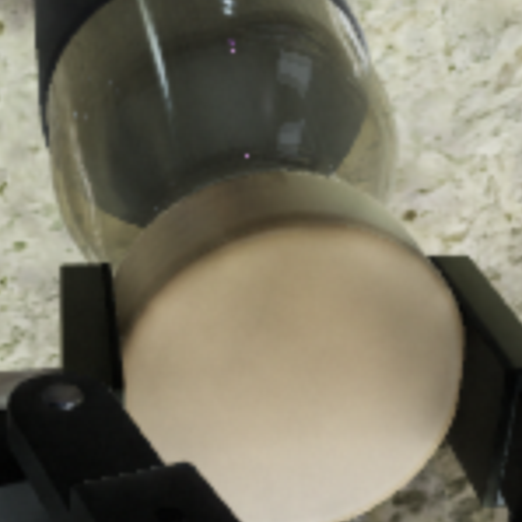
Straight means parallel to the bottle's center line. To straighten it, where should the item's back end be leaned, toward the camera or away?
It should be leaned away from the camera.

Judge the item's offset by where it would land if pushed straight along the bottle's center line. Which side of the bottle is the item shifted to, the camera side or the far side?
The camera side, 9.4 mm.

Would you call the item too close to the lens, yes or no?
Yes

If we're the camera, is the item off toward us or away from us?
toward us
